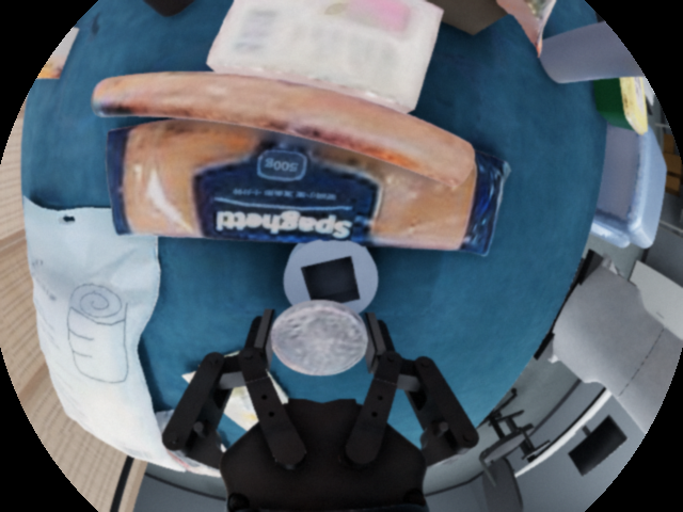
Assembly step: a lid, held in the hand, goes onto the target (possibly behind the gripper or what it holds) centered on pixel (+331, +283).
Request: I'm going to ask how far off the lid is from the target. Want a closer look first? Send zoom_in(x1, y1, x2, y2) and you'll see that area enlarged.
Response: zoom_in(180, 200, 430, 450)
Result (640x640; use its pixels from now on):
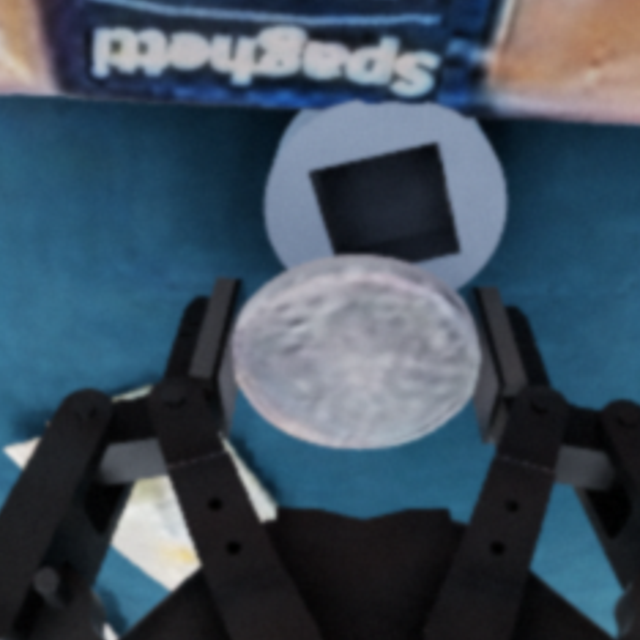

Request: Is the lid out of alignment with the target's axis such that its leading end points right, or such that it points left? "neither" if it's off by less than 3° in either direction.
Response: neither

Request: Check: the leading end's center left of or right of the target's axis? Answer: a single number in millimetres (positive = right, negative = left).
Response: -10.1

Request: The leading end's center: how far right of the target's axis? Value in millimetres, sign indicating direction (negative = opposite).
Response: -10.1

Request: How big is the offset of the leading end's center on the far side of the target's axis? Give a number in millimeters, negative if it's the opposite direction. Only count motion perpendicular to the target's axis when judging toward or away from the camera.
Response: 32.6

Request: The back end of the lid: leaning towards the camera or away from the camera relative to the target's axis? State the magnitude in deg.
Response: Away, 1.2°

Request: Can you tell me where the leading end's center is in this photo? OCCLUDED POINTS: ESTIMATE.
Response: (355, 354)

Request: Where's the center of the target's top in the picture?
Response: (387, 213)

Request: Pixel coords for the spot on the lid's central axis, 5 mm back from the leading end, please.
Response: (355, 368)

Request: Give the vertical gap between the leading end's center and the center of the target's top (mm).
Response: 12.9 mm

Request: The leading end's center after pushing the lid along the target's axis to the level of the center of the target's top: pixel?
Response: (354, 322)

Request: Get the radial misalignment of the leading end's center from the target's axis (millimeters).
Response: 34.1 mm
